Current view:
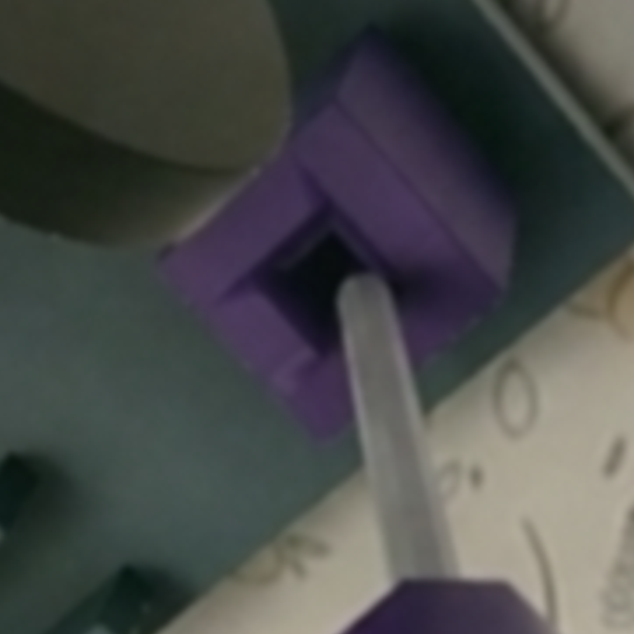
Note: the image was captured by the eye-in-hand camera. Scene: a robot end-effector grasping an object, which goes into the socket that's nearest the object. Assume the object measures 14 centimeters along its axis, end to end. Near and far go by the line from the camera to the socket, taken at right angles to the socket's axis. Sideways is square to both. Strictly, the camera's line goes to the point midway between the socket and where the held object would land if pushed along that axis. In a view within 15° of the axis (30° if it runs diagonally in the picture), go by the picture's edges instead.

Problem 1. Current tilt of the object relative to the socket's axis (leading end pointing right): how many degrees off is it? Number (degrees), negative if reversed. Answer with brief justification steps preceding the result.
Leading end at [363, 292]
50 mm back along its center line: [402, 482]
If it were straight, that would be at [294, 495]
The difference has a component of 96.3 px right
At about 12.41 px/mm, that's 96.3 / 12.41 = 7.8 mm
Its rear end leans asin(7.8 / 50) = 9° that way, so its leading end points left
Answer: -9
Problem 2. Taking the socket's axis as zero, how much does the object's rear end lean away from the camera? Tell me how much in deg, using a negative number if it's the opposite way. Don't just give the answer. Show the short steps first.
Leading end at [363, 292]
50 mm back along its center line: [402, 482]
If it were straight, that would be at [294, 495]
The difference has a component of 47.0 px toward the camera
At about 11.33 px/mm, that's 47.0 / 11.33 = 4.1 mm
Its rear end leans asin(4.1 / 50) = 5° that way, so its leading end points away from the camera
Answer: -5
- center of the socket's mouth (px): [328, 281]
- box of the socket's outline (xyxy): [252, 204, 405, 355]
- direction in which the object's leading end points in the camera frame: [-0.09, -0.53, 0.84]
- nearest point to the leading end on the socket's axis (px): [326, 287]
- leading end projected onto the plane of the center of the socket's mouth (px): [365, 286]
